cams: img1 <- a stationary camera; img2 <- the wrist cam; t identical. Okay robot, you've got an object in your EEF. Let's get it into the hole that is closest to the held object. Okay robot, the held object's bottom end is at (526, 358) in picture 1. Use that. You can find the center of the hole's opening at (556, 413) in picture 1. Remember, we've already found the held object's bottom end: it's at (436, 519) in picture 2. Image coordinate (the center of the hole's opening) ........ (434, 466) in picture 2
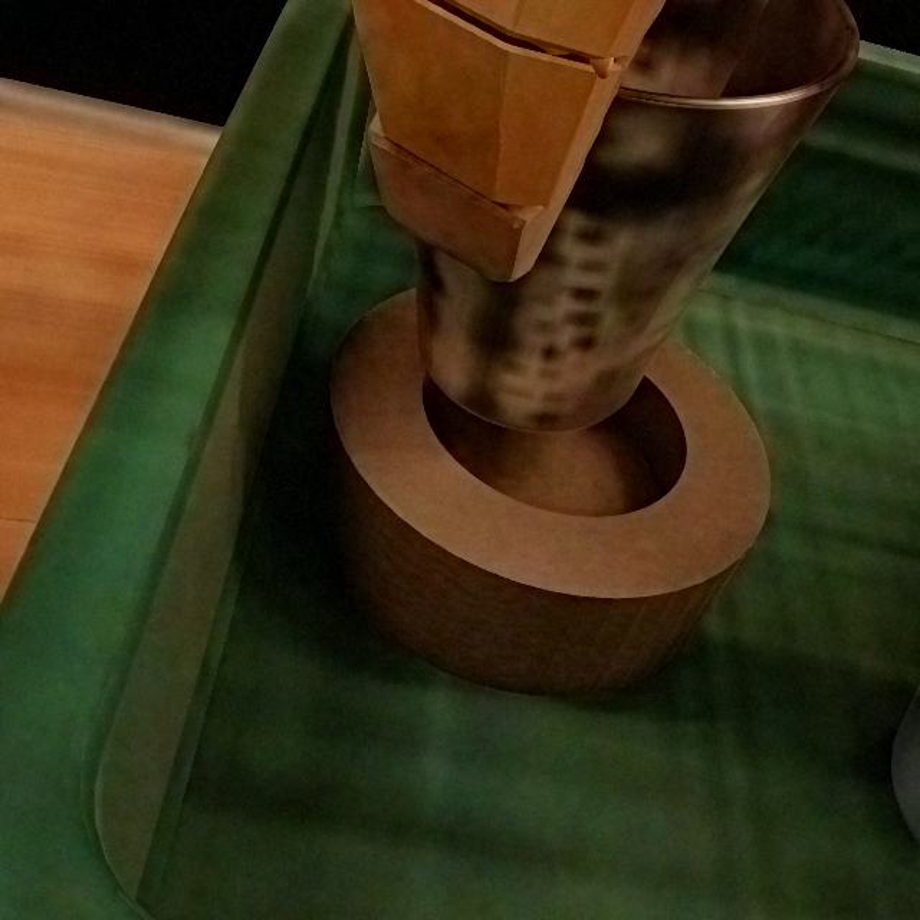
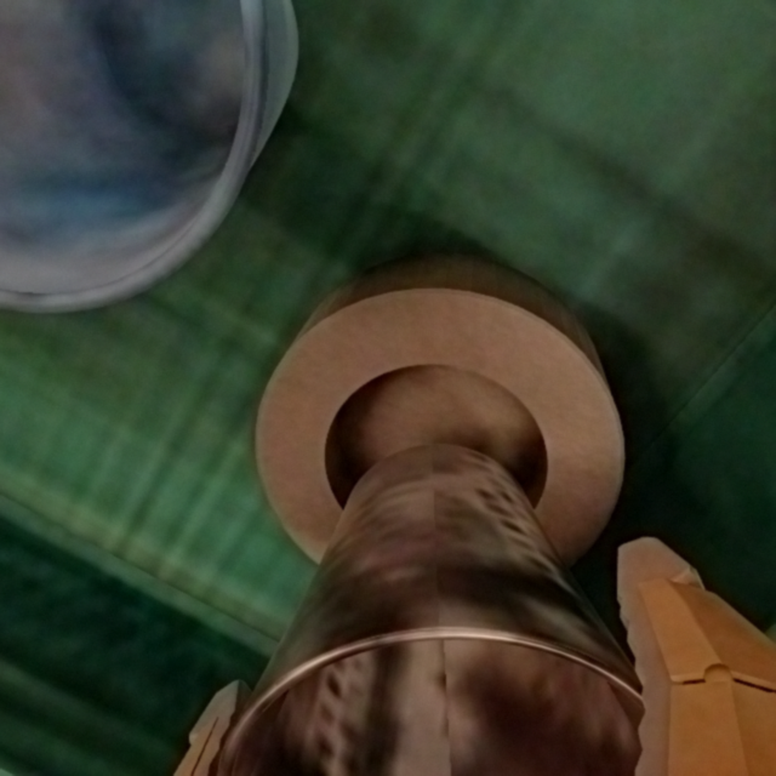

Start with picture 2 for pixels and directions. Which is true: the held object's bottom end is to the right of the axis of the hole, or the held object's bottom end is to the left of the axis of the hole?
Right

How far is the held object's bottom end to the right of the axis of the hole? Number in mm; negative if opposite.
2.2

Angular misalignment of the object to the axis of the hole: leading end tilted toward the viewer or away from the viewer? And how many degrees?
1° away

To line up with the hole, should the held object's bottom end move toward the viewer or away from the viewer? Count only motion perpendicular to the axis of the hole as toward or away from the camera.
Toward
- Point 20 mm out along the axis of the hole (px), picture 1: (587, 335)
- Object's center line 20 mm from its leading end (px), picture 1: (547, 279)
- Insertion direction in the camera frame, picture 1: [-0.23, 0.70, 0.68]
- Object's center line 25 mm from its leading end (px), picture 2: (439, 586)
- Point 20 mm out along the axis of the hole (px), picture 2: (427, 513)
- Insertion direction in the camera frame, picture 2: [0.12, -0.42, 0.90]
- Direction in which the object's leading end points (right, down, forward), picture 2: [0.03, -0.41, 0.91]
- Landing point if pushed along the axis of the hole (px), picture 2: (437, 510)
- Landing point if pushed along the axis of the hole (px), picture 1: (521, 372)

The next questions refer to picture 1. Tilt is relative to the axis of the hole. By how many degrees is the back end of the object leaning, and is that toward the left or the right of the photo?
3°, toward the left.
